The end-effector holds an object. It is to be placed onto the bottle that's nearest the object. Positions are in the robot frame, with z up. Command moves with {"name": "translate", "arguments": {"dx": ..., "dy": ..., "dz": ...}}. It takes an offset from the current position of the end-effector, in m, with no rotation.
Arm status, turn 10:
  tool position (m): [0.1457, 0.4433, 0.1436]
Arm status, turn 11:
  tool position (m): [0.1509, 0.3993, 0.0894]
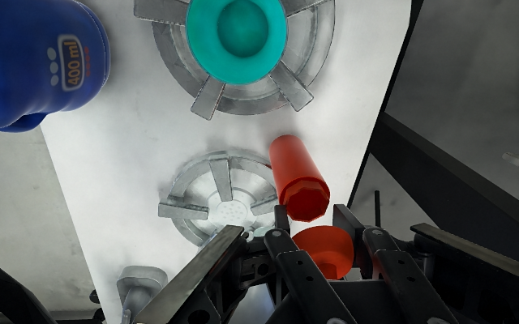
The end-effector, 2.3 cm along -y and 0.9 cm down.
{"name": "translate", "arguments": {"dx": 0.0000, "dy": -0.0230, "dz": -0.0090}}
